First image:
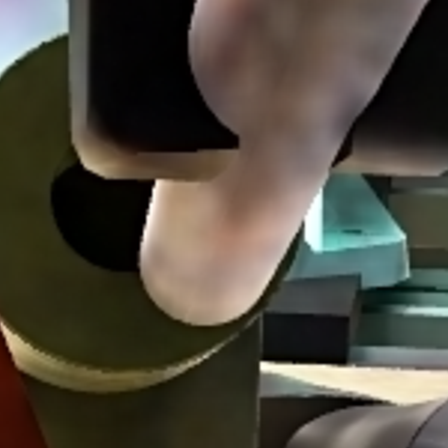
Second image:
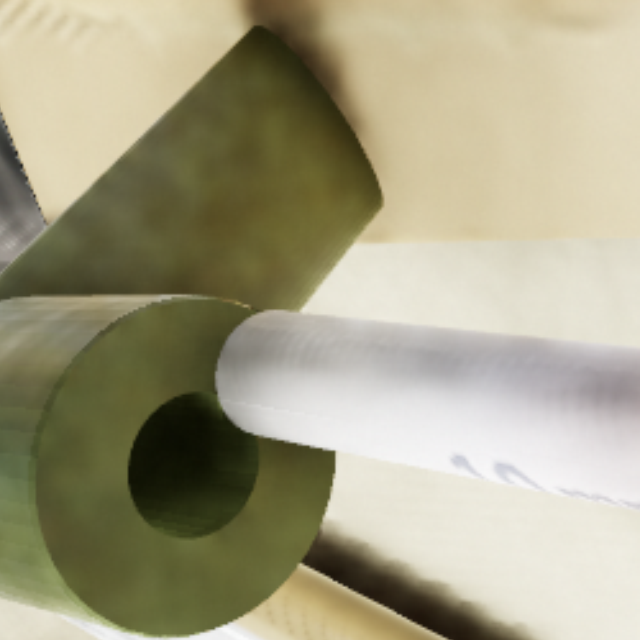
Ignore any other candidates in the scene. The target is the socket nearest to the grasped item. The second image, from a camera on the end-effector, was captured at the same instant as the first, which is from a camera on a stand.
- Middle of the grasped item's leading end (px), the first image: [204, 261]
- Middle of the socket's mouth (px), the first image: [127, 196]
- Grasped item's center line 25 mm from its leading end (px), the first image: [223, 213]
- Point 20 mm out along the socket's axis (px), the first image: [149, 163]
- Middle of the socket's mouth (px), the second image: [195, 464]
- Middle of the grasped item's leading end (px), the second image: [267, 371]
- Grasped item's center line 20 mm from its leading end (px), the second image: [449, 399]
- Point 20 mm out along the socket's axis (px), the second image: [359, 486]
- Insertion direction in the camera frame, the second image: [-0.70, 0.10, 0.71]
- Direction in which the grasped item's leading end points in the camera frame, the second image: [-0.70, 0.05, 0.71]
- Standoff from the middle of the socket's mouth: 7.6 mm
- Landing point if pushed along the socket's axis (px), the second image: [209, 368]
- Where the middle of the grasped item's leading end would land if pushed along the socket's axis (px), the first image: [194, 270]

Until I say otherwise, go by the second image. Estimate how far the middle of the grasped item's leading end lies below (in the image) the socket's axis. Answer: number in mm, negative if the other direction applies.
-6.5

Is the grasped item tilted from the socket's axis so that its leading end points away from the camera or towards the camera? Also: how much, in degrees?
1° towards

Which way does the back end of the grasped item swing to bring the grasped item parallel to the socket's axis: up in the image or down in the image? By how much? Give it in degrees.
3° up

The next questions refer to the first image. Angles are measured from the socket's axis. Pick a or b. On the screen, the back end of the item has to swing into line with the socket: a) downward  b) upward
a

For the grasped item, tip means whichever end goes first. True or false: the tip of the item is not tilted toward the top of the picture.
True
